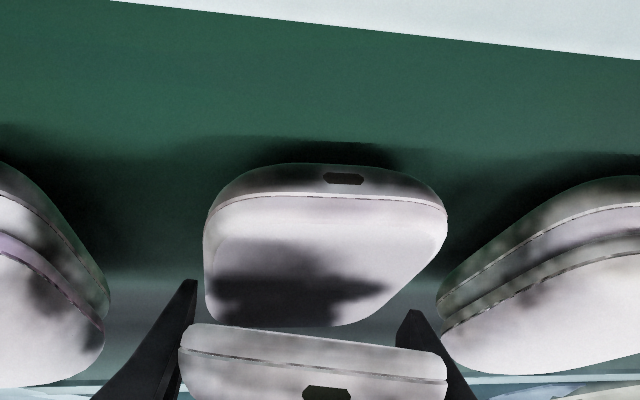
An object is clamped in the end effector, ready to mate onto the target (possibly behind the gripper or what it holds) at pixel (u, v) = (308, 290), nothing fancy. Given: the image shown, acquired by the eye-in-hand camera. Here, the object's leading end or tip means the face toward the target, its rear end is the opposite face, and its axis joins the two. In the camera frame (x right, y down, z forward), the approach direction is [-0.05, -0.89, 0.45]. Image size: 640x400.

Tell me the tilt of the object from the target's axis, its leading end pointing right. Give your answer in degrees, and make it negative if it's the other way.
9

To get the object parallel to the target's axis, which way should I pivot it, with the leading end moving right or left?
Left

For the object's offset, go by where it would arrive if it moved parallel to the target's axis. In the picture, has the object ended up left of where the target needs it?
Yes

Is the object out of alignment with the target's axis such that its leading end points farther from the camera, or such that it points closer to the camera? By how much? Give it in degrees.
12° closer

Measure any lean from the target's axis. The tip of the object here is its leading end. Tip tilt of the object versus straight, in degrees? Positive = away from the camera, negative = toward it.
-12°
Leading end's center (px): [299, 335]
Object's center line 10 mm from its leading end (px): [294, 374]
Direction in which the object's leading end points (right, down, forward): [0.12, -0.96, 0.25]
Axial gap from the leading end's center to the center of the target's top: 12.3 mm
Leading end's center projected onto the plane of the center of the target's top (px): [298, 290]
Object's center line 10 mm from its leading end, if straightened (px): [300, 374]
